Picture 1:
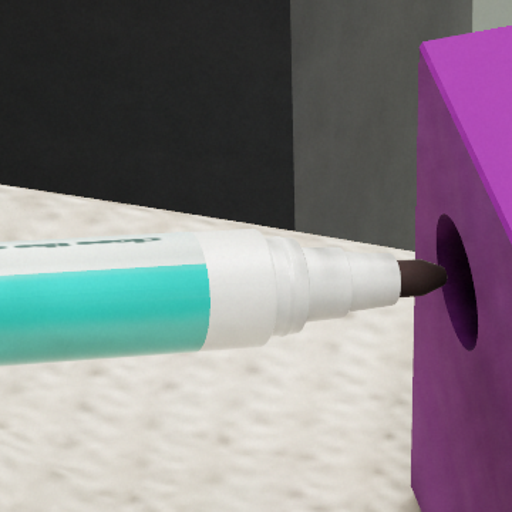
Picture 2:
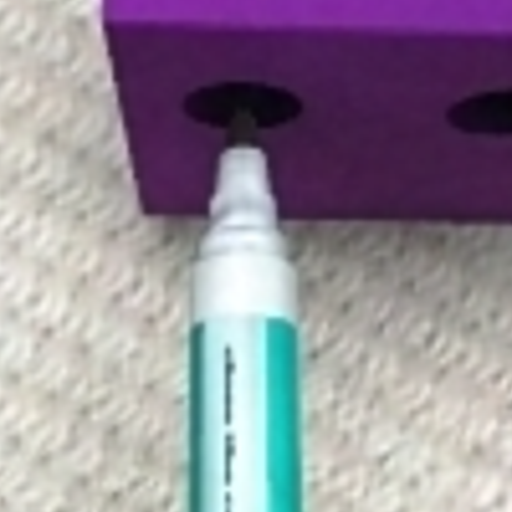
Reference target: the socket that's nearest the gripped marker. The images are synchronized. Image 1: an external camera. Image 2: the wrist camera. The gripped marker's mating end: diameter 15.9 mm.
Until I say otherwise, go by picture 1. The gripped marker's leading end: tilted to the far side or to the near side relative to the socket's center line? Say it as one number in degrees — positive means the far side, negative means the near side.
8

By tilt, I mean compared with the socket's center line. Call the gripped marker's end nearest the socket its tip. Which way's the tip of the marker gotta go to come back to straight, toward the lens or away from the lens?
Toward

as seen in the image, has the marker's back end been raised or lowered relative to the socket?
it's been raised.

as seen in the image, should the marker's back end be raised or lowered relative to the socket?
it should be lowered.
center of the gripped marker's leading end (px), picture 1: (445, 275)
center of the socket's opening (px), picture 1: (456, 282)
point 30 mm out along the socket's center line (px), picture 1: (242, 325)
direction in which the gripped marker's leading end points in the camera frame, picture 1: [0.94, -0.04, 0.34]
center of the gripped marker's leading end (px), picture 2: (242, 113)
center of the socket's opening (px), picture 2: (241, 107)
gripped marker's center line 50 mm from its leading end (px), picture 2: (244, 425)
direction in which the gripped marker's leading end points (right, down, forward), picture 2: [-0.01, -0.97, 0.24]
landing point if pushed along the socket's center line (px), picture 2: (242, 102)
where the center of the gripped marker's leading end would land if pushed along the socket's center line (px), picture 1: (457, 273)
